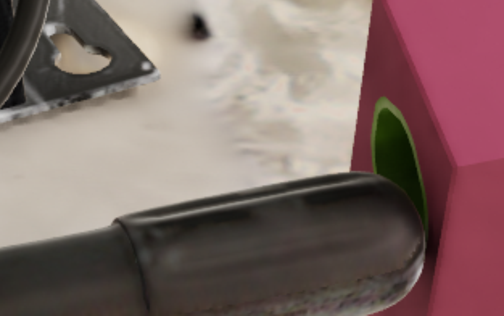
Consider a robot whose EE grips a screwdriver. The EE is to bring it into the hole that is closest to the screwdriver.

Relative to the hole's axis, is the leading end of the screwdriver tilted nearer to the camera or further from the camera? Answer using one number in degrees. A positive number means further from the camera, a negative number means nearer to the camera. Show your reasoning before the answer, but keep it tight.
Leading end at [414, 231]
50 mm back along its center line: [73, 301]
If it were straight, that would be at [69, 300]
The difference has a component of 3.1 px nearer to the camera
At about 1.13 px/mm, that's 3.1 / 1.13 = 2.7 mm
Its rear end leans asin(2.7 / 50) = 3° that way, so its leading end points further from the camera
Answer: 3
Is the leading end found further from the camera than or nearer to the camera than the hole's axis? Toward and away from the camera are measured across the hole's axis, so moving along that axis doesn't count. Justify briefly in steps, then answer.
Leading end at [414, 231], hole at [398, 183]
Gap along the axis ≈ 1.4 mm
Pushed straight in, it lands at [424, 229]
Its miss has a component of 16.0 px nearer to the camera
Scale that way ≈ 1.89 px/mm
Offset = 16.0 / 1.89 = 8.5 mm
Answer: Nearer
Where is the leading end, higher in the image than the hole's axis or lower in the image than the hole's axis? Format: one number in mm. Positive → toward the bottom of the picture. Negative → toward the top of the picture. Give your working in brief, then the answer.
Leading end at [414, 231], hole at [398, 183]
Gap along the axis ≈ 1.4 mm
Pushed straight in, it lands at [424, 229]
Its miss has a component of 49.7 px toward the bottom of the picture
Scale that way ≈ 6.99 px/mm
Offset = 49.7 / 6.99 = 7.1 mm
Answer: 7.1
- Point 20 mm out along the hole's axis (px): [266, 209]
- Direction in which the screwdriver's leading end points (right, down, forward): [0.92, -0.15, 0.36]
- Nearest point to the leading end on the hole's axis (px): [389, 185]
